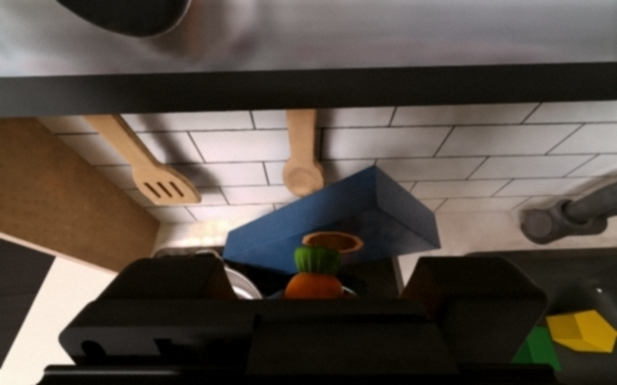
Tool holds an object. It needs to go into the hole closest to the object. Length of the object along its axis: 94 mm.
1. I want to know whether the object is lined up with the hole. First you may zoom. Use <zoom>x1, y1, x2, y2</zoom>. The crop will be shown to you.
<zoom>260, 170, 400, 310</zoom>
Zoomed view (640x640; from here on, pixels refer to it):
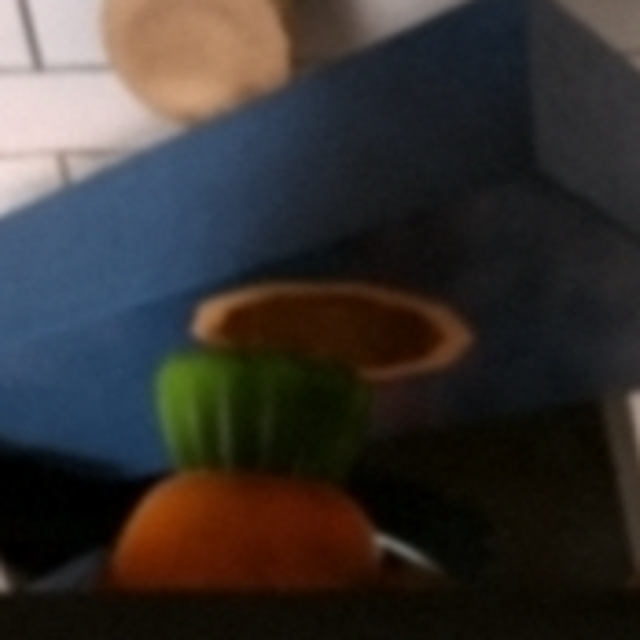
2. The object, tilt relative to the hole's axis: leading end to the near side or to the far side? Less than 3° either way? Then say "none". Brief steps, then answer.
If it were straight, the object would be seen about 71° from end-on
It's seen about 77° from end-on
Its back end leans 77 - 71 = 6° to the far side, so its leading end points to the near side
So: near side
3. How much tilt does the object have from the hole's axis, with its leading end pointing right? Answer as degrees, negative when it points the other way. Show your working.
Leading end at (268, 349)
30 mm back along its center line: (251, 574)
If it were straight, that would be at (254, 572)
The difference has a component of 3.4 px left
At about 7.61 px/mm, that's 3.4 / 7.61 = 0.4 mm
Its back end leans asin(0.4 / 30) = 1° that way, so its leading end points right
So: 1
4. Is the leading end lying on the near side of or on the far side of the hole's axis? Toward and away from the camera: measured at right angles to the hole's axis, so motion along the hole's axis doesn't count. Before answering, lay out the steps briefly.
Leading end at (268, 349), hole at (329, 335)
Gap along the axis ≈ 4.4 mm
Pushed straight in, it lands at (270, 320)
Its miss has a component of 10.7 px to the near side
Scale that way ≈ 2.34 px/mm
Offset = 10.7 / 2.34 = 4.6 mm
So: near side
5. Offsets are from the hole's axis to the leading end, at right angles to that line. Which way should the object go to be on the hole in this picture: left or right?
right
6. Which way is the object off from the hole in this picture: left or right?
left
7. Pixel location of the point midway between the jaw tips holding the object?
(234, 573)
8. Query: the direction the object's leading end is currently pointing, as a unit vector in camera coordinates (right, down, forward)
[0.09, -0.90, 0.43]
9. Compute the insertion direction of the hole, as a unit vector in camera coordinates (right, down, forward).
[0.08, -0.86, 0.51]
